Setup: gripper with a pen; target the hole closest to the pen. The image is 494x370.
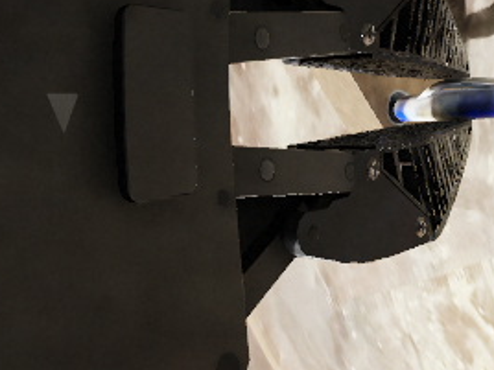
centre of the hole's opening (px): x=400, y=108
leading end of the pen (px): x=402, y=108
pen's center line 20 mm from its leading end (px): x=434, y=106
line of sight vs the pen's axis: 32°
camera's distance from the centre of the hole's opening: 23.4 cm
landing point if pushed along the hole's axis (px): x=398, y=108
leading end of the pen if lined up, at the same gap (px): x=404, y=108
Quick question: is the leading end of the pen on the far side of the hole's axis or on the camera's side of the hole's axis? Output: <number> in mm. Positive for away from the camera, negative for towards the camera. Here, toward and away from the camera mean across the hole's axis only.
-1.1
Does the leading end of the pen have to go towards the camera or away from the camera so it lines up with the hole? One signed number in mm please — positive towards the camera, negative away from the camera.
-1.1
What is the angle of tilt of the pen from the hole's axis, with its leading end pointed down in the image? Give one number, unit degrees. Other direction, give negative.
0
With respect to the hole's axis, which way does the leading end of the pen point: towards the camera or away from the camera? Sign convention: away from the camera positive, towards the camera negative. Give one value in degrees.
7
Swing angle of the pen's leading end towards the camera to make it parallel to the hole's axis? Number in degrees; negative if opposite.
7
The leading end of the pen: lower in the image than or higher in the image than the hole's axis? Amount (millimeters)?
higher, 0.1 mm
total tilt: 7°
